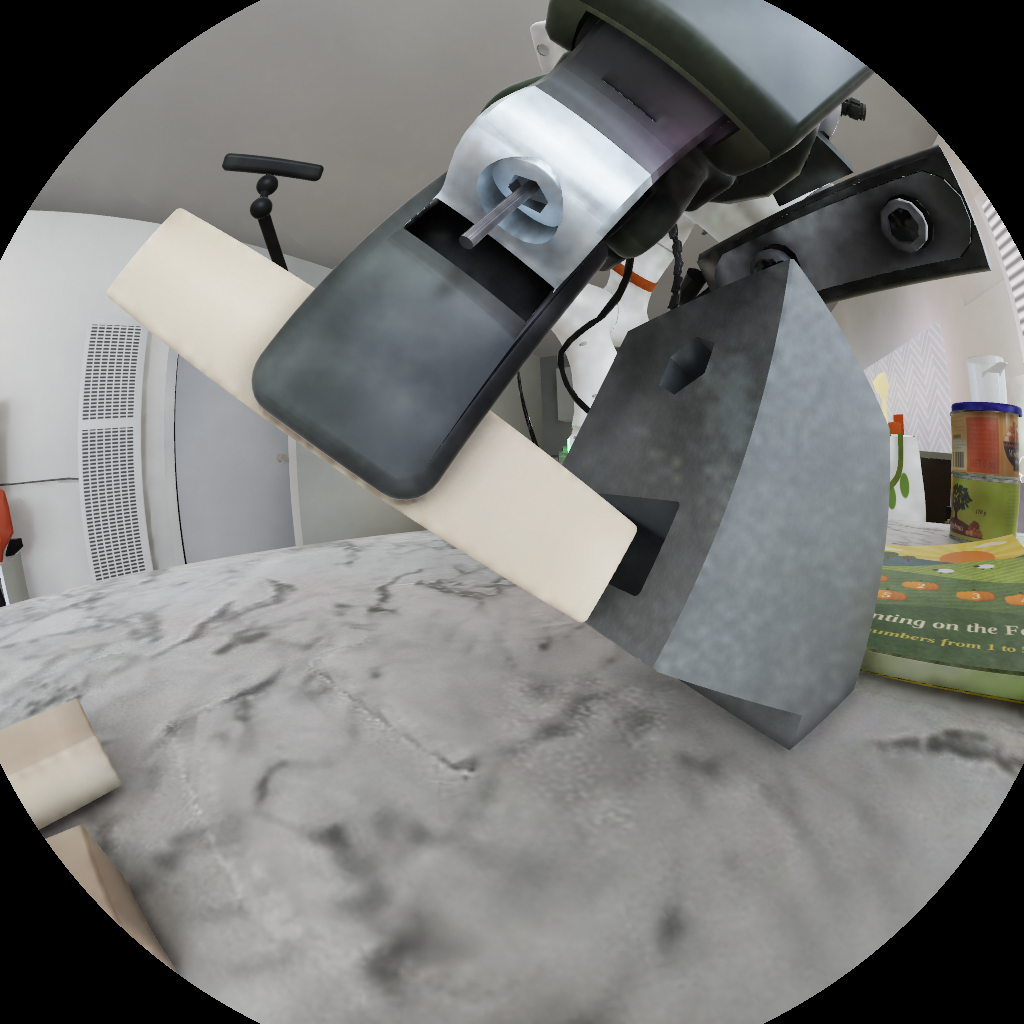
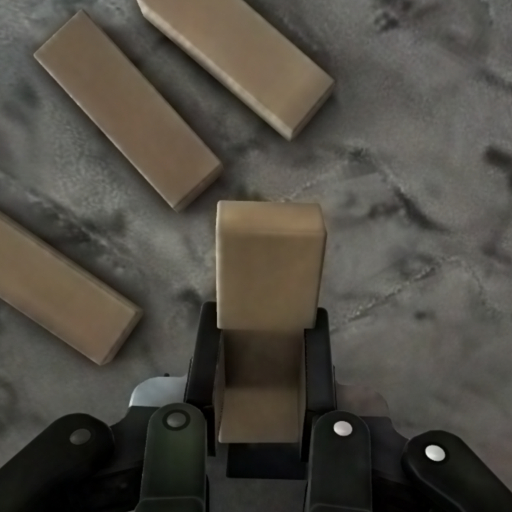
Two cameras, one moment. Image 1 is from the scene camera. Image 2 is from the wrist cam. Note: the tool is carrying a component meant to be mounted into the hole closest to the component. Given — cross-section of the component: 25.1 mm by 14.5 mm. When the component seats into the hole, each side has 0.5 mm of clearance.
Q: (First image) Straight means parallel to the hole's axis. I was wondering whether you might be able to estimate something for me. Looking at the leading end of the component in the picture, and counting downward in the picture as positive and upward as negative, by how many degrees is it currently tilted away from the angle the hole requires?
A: +6°

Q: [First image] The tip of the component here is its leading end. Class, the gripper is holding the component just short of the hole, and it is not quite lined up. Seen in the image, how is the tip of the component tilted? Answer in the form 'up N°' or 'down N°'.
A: down 6°

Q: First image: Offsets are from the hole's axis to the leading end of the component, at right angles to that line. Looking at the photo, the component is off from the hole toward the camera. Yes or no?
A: Yes

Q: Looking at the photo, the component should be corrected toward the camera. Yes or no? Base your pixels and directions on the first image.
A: No

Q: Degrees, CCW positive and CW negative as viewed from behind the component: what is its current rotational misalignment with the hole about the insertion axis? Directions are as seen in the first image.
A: 3°

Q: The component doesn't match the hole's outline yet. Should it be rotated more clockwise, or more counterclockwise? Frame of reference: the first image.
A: It should be rotated more clockwise.

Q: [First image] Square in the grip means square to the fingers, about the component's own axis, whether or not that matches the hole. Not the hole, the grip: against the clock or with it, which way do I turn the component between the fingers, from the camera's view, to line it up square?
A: with

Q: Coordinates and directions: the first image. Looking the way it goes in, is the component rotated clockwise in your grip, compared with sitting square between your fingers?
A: No

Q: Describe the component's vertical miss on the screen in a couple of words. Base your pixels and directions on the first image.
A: Too far down
